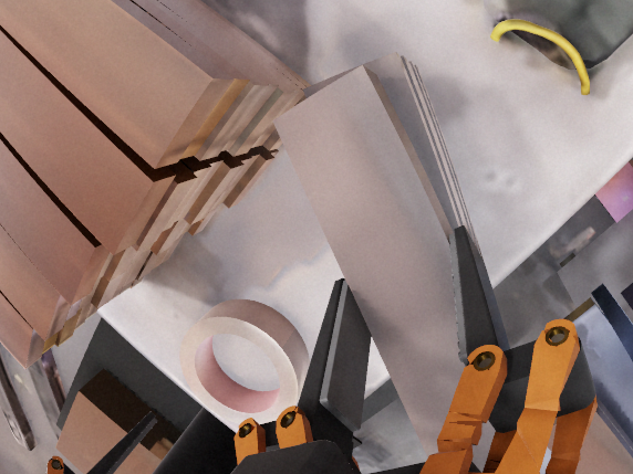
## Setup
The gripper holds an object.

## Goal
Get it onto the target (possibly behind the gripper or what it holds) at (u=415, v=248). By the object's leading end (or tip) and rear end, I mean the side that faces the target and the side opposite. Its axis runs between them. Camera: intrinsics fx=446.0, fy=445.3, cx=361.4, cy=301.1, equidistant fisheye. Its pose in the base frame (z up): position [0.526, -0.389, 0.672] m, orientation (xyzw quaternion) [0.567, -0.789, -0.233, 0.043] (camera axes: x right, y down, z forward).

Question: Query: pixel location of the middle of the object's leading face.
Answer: (417, 280)

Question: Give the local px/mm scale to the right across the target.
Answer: 2.1

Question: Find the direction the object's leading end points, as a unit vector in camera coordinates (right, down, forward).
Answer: [0.35, -0.25, 0.90]

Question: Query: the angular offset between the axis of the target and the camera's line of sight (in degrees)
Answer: 19°

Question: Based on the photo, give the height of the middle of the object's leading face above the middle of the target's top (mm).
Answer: 22.3 mm

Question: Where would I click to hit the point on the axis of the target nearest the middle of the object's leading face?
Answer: (410, 264)

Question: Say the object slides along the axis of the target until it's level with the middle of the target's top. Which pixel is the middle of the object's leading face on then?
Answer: (421, 262)

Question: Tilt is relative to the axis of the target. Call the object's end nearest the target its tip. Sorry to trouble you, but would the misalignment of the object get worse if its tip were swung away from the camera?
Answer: Yes

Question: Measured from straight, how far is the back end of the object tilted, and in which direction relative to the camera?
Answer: 8°, toward the camera

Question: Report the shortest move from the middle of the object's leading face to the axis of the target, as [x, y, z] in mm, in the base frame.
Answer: [7.5, 0.5, 0.0]

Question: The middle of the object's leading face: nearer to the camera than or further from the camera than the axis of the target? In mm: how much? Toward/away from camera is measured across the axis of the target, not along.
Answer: further, 6.1 mm

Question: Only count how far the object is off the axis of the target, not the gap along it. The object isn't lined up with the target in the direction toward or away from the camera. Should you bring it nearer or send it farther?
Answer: Nearer

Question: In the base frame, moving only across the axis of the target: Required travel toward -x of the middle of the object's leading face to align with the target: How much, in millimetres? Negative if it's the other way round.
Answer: -7.5

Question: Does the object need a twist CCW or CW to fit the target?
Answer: It needs an 8° twist CW.

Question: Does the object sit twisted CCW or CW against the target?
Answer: It sits twisted 8° CCW.

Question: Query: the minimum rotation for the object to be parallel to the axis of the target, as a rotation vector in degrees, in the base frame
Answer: [5, -12, 0]

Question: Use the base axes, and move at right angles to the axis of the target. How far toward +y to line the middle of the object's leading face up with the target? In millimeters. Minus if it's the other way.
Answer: 0.5

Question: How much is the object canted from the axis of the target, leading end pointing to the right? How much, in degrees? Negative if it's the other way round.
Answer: 11

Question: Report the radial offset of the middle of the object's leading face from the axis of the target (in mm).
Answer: 7.6 mm
